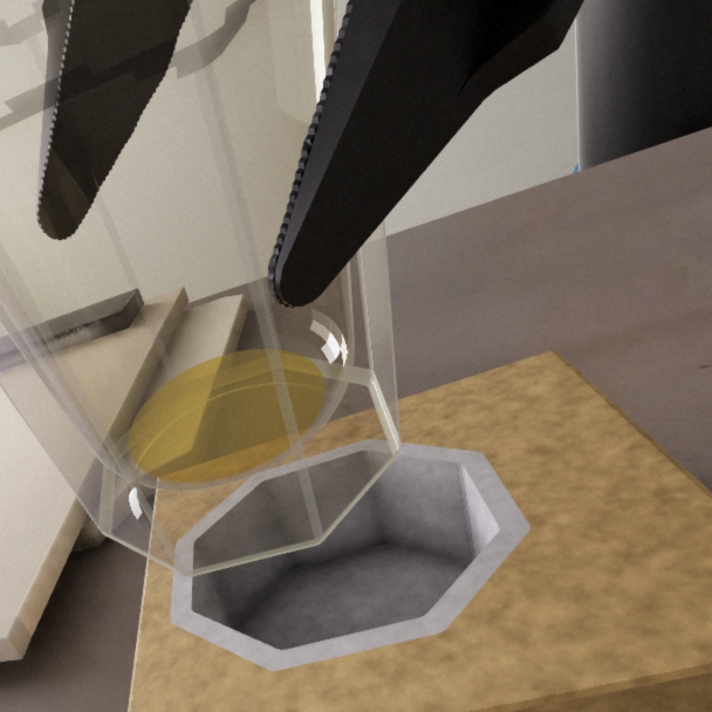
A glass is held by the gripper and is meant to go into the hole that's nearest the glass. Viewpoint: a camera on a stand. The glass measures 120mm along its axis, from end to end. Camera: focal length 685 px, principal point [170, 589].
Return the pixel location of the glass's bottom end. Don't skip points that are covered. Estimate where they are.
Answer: [240, 459]

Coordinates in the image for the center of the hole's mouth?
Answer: [328, 536]

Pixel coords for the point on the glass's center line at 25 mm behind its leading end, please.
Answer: [202, 355]

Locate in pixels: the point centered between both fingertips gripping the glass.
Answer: [138, 273]

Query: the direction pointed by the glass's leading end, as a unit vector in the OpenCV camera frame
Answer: [0.34, 0.62, 0.71]

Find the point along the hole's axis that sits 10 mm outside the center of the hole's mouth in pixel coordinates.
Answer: [317, 498]

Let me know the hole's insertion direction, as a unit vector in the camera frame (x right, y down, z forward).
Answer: [0.36, 0.74, 0.57]

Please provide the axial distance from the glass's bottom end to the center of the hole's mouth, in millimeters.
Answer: 23.7

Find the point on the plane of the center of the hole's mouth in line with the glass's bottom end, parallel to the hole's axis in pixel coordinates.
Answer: [272, 548]

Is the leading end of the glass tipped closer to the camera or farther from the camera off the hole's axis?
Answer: farther

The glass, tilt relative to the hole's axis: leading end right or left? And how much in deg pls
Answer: 1 deg left

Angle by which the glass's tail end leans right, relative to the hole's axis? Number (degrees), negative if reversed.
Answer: 1

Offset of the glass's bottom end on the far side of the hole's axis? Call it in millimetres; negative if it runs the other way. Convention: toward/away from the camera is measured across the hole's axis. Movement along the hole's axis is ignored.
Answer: 2.1

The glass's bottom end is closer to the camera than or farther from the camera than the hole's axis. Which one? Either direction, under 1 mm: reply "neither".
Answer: farther

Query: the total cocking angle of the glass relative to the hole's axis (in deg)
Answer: 11
